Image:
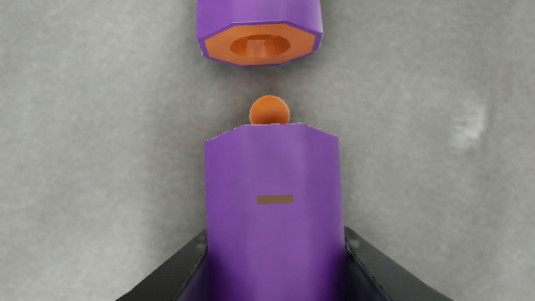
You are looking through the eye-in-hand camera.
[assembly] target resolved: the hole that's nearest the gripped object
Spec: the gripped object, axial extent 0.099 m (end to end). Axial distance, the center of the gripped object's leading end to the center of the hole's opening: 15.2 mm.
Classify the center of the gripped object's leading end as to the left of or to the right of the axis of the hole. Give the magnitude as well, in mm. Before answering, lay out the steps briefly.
Leading end at (268,97), hole at (260,46)
Gap along the axis ≈ 15.2 mm
Pushed straight in, it lands at (266,45)
Its miss has a component of 5.8 px to the right
Scale that way ≈ 3.56 px/mm
Offset = 5.8 / 3.56 = 1.6 mm
Final answer: 1.6 mm right
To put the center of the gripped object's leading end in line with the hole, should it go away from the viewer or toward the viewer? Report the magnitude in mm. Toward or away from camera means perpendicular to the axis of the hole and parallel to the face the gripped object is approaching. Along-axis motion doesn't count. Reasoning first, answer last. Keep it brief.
Leading end at (268,97), hole at (260,46)
Gap along the axis ≈ 15.2 mm
Pushed straight in, it lands at (266,45)
Its miss has a component of 0.9 px toward the viewer
Scale that way ≈ 1.27 px/mm
Offset = 0.9 / 1.27 = 0.7 mm
Final answer: 0.7 mm away
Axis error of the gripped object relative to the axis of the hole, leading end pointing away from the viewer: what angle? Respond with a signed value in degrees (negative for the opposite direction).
11
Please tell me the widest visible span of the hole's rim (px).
59
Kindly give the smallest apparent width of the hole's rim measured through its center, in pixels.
21
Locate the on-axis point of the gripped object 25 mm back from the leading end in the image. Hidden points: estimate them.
(272,185)
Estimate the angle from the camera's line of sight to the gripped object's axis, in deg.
64
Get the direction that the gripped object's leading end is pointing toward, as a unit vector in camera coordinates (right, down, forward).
[-0.04, -0.94, 0.34]
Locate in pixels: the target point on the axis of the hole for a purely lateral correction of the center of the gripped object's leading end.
(262,98)
